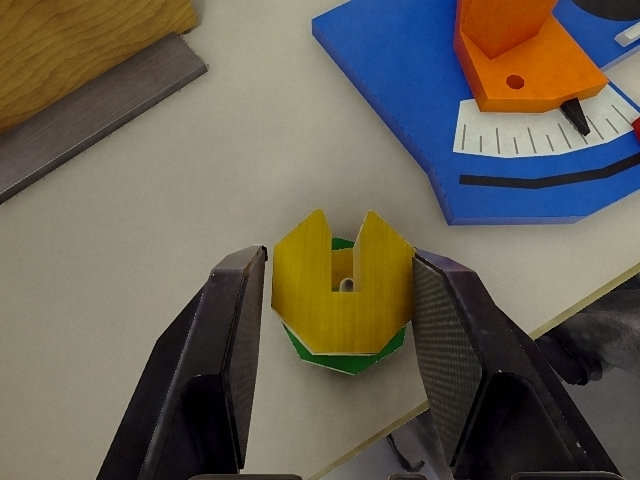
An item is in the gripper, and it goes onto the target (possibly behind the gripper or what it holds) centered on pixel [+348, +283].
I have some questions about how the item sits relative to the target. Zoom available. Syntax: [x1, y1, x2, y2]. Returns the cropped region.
[230, 190, 430, 390]
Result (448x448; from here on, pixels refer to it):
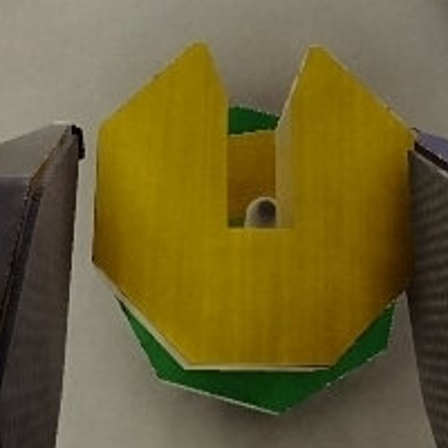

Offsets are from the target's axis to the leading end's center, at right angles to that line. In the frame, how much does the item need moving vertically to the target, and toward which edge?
5.8 mm, toward the top edge

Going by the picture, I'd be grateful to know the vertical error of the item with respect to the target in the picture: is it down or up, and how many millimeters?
Down, 5.8 mm

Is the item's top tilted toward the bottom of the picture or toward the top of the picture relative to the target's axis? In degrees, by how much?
2° down

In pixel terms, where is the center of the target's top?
[266, 210]

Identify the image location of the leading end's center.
[247, 218]

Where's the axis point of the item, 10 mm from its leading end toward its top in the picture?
[256, 201]

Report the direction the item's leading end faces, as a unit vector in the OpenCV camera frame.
[-0.06, 0.31, 0.95]

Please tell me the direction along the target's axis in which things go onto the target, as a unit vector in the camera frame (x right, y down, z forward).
[0.01, 0.33, 0.94]

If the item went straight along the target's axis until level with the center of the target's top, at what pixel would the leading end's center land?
[242, 250]
